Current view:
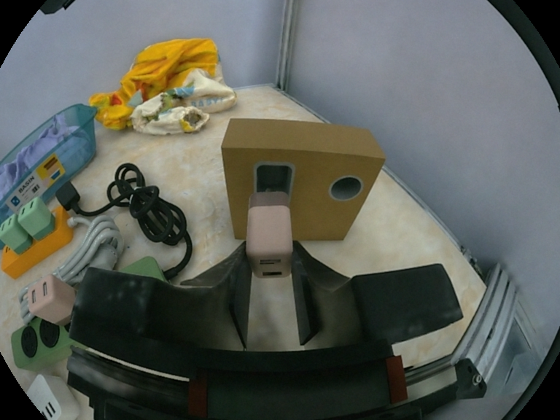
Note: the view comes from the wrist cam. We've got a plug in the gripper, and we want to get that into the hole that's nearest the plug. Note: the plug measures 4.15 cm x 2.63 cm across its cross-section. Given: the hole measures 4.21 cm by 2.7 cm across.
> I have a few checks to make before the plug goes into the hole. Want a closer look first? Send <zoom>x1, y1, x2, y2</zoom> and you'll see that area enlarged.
<zoom>180, 140, 340, 300</zoom>
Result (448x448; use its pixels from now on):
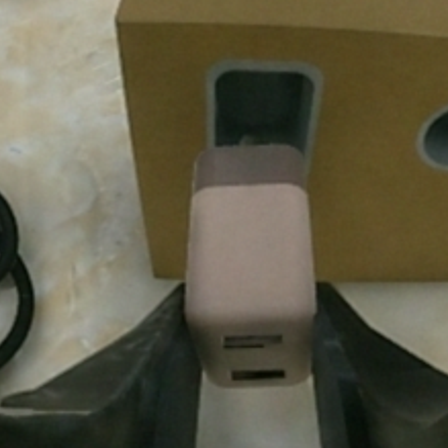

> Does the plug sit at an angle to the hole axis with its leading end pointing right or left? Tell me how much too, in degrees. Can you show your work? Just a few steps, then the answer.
Leading end at (252, 151)
50 mm back along its center line: (254, 311)
If it were straight, that would be at (252, 311)
The difference has a component of 1.3 px right
At about 4.38 px/mm, that's 1.3 / 4.38 = 0.3 mm
Its tail end leans asin(0.3 / 50) = 0° that way
So: 0 degrees

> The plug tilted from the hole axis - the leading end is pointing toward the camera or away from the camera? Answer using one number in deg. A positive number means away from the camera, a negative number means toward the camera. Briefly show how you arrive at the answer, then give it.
Leading end at (252, 151)
50 mm back along its center line: (254, 311)
If it were straight, that would be at (252, 311)
The difference has a component of 0.4 px away from the camera
At about 2.08 px/mm, that's 0.4 / 2.08 = 0.2 mm
Its tail end leans asin(0.2 / 50) = 0° that way
So: 0

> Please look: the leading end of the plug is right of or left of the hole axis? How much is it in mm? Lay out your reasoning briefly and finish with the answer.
Leading end at (252, 151), hole at (261, 128)
Gap along the axis ≈ 8.2 mm
Pushed straight in, it lands at (252, 130)
Its miss has a component of 9.0 px left
Scale that way ≈ 3.49 px/mm
Offset = 9.0 / 3.49 = 2.6 mm
So: Left, 2.6 mm

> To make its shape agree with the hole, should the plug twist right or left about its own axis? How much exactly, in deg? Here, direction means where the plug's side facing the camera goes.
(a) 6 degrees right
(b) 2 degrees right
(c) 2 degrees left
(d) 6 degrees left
a

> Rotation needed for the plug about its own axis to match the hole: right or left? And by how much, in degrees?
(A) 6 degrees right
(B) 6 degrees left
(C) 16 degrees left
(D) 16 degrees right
A

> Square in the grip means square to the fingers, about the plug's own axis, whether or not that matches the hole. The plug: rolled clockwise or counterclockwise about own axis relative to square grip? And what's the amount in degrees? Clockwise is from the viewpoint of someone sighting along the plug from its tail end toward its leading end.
Counterclockwise, 1 degree

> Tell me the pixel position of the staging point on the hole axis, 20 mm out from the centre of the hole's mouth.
(262, 181)

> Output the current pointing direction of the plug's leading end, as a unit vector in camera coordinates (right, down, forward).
[-0.04, -0.78, 0.63]
